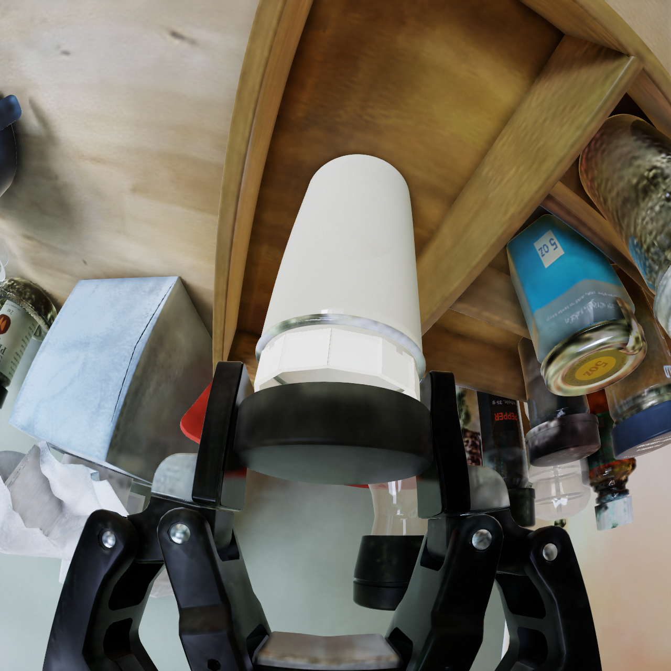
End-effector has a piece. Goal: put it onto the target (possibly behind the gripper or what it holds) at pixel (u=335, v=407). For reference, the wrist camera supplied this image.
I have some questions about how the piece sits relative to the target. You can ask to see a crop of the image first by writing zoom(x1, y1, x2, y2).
zoom(130, 250, 470, 590)
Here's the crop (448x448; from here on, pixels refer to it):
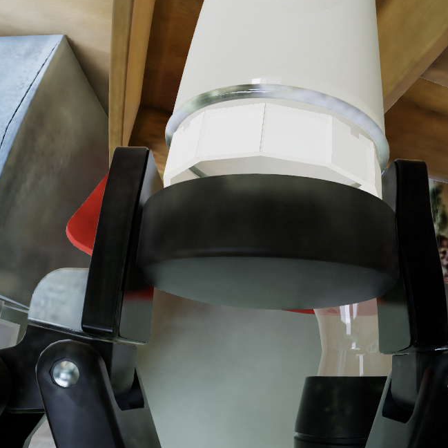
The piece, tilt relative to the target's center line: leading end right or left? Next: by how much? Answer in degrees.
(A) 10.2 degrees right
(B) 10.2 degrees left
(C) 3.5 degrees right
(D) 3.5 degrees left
D
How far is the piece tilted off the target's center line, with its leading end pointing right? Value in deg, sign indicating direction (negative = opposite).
-3.5
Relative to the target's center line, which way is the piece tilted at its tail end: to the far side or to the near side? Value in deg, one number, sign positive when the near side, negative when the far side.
-0.7
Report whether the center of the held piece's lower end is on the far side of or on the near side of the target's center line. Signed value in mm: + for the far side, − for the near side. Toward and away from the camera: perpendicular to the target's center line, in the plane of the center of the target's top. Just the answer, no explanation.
2
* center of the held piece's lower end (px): (269, 226)
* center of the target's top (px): (271, 207)
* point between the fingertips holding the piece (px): (271, 163)
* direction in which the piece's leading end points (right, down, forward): [0.03, -0.82, 0.57]
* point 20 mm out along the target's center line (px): (261, 304)
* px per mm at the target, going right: 4.9
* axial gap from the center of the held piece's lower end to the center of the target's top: 4 mm
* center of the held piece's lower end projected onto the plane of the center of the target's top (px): (270, 211)
